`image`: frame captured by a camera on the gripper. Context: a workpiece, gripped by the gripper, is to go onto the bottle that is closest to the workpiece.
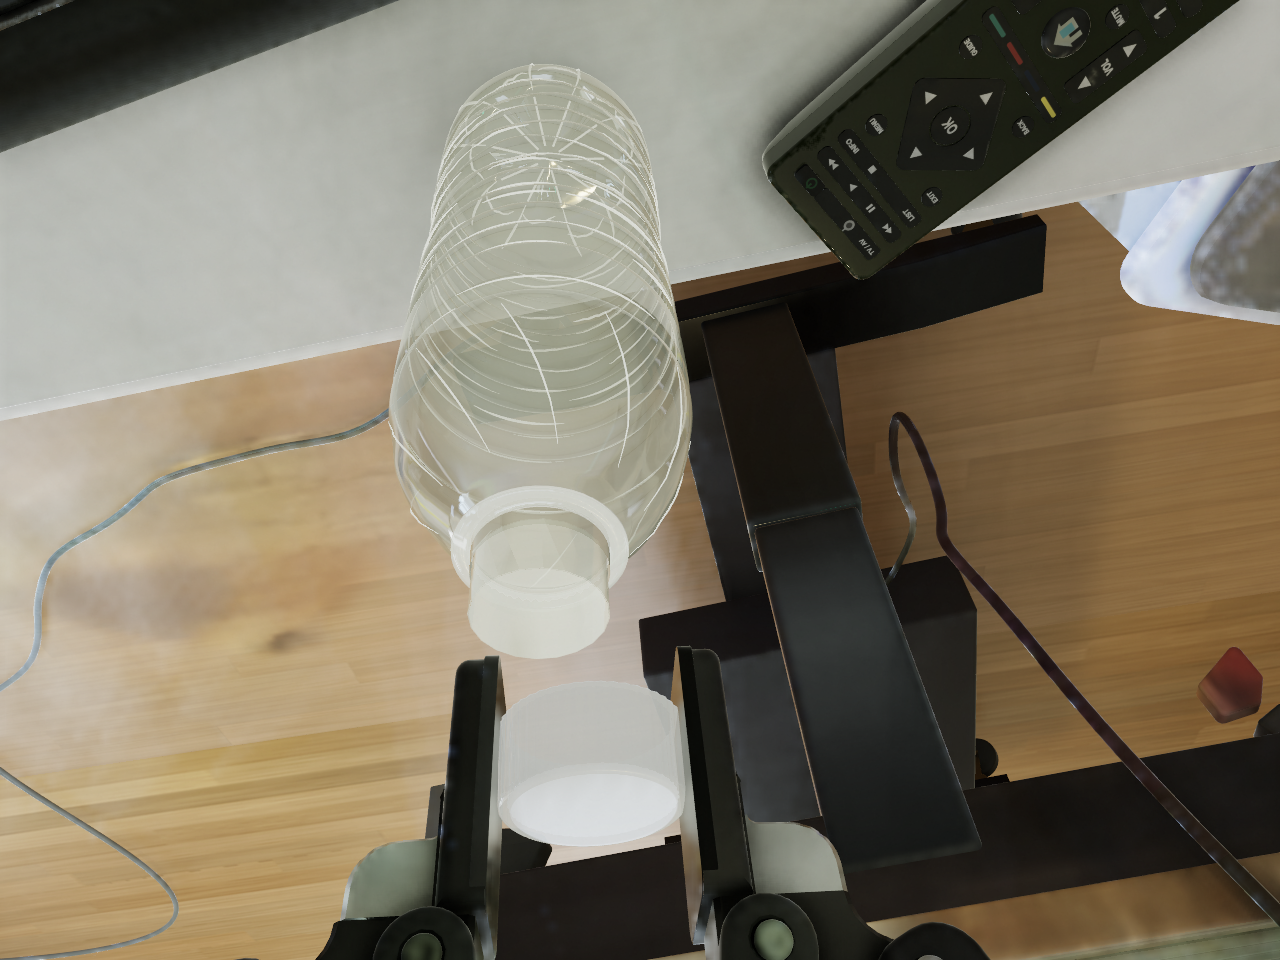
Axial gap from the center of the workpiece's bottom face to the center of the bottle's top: 19 mm
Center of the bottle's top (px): [539, 616]
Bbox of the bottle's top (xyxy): [468, 568, 609, 659]
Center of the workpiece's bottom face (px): [591, 728]
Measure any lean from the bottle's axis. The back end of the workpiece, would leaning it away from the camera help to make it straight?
No
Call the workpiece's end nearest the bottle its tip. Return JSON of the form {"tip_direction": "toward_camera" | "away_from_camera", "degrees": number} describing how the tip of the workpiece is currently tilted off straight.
{"tip_direction": "toward_camera", "degrees": 5}
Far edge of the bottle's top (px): [540, 659]
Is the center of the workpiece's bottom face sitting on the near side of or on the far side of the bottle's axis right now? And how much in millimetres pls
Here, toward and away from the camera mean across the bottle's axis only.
Far side, 5 mm
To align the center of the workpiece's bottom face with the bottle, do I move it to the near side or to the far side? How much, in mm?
Near side, 5 mm
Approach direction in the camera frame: [-0.07, -0.67, 0.74]
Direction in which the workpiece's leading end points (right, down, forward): [-0.07, -0.73, 0.68]
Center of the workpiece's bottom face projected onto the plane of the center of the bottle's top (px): [588, 633]
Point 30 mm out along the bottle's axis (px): [536, 777]
